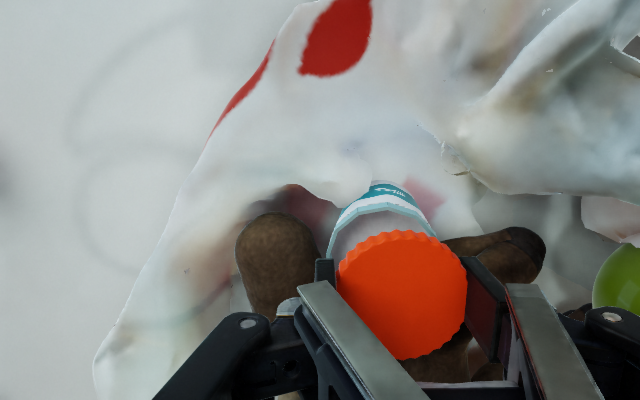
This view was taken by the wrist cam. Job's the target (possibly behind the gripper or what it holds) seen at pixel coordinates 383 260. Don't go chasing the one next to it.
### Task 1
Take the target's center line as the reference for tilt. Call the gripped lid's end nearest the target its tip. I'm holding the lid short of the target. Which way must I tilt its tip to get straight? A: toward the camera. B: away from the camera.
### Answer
A
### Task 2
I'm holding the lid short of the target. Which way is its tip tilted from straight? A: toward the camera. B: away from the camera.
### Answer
B
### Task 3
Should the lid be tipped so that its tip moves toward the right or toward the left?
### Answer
Its tip should move toward the right.
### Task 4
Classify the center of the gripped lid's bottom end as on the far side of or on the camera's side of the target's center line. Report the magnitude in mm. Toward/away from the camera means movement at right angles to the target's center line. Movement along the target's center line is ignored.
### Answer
9.0 mm to the far side
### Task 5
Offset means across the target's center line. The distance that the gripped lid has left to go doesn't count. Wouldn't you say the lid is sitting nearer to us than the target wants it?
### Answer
No
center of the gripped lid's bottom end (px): [397, 291]
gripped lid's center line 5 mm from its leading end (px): [400, 298]
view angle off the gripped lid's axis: 30 degrees
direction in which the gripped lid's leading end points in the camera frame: [-0.01, -0.28, 0.96]
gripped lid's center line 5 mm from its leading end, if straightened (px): [398, 298]
